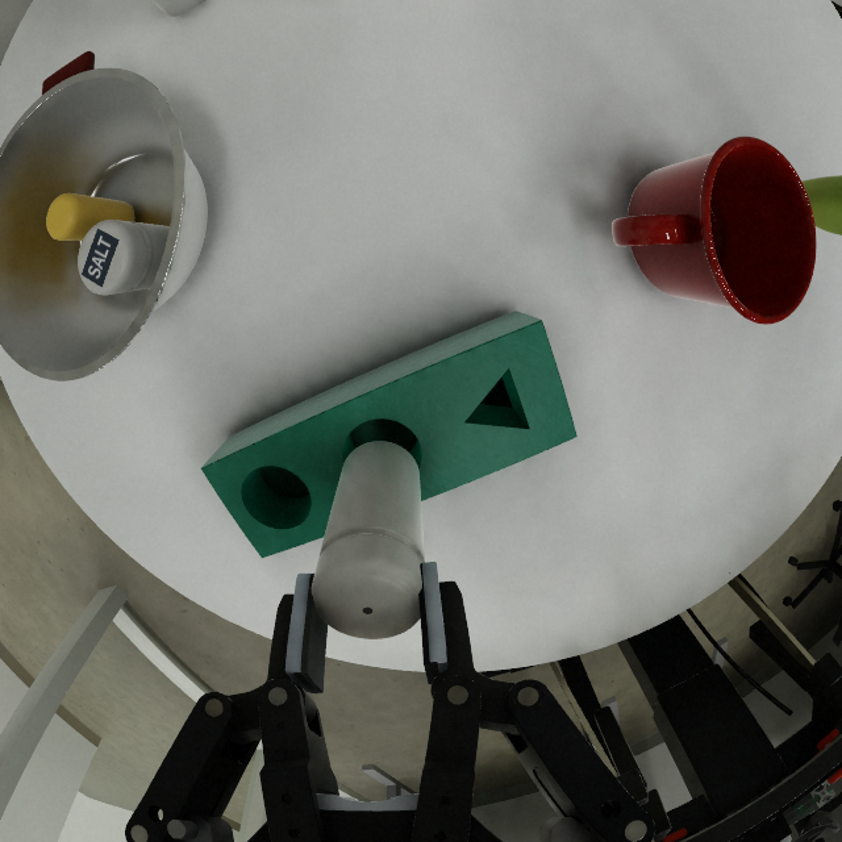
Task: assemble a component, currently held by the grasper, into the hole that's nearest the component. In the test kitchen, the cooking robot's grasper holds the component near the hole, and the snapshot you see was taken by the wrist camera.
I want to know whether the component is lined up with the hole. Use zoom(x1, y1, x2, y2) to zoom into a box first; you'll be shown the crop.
zoom(230, 360, 550, 680)
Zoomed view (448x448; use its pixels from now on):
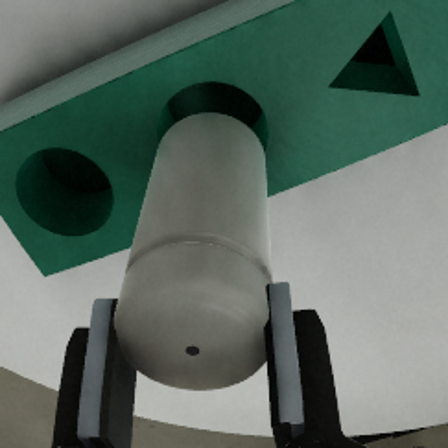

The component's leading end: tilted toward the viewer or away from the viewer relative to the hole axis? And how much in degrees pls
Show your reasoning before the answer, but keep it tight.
If it were straight, the component would be seen about 28° from end-on
It's seen about 30° from end-on
Its back end leans 30 - 28 = 2° away from the viewer, so its leading end points toward the viewer
Final answer: 2 degrees toward

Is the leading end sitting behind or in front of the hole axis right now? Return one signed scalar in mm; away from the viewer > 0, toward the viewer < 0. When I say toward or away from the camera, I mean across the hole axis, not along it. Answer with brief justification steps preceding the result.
Leading end at x=211, y=158, hole at x=212, y=134
Gap along the axis ≈ 6.2 mm
Pushed straight in, it lands at x=211, y=150
Its miss has a component of 15.9 px away from the viewer
Scale that way ≈ 2.55 px/mm
Offset = 15.9 / 2.55 = 6.2 mm
Final answer: 6.2

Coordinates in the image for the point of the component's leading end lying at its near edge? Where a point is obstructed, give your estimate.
x=215, y=111

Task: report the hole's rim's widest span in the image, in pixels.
112

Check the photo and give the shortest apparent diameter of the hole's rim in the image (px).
101

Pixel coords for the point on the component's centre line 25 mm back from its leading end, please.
x=207, y=198

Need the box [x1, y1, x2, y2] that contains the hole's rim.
[156, 81, 268, 183]

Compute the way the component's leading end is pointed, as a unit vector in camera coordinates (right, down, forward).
[-0.03, -0.38, 0.92]

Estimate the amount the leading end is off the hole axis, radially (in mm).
6.2
